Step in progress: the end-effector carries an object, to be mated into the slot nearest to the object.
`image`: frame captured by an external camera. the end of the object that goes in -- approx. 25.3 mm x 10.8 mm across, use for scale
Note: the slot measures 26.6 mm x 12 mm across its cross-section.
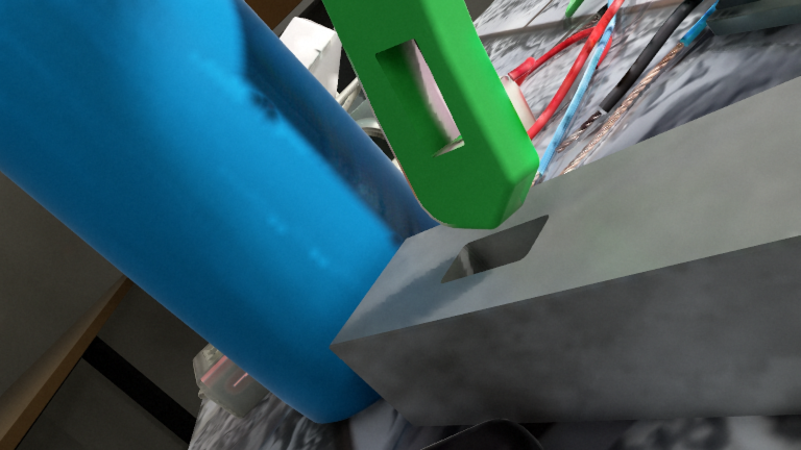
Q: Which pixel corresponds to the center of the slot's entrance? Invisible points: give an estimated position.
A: [491, 250]
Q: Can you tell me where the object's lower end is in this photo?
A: [492, 221]
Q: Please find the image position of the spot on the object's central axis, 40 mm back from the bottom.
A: [404, 25]
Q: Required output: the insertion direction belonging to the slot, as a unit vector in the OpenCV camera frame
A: [0.68, 0.69, 0.25]
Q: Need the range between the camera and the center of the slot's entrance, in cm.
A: 14.6 cm
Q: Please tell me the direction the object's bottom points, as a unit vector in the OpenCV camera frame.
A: [0.42, 0.87, 0.24]
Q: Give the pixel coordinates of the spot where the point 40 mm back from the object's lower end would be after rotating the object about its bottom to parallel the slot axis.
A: [345, 66]
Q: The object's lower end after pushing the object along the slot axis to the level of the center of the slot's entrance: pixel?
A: [507, 237]
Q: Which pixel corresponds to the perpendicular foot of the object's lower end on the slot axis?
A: [476, 234]
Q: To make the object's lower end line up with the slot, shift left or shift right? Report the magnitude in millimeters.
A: left, 4.0 mm
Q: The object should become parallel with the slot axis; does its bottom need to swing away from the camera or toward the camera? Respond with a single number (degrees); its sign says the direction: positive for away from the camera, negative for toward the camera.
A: 0.9
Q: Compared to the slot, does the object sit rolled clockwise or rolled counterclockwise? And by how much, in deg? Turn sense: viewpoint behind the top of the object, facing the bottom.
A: counterclockwise, 1.5°
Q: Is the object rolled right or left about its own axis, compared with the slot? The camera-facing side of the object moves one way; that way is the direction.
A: right
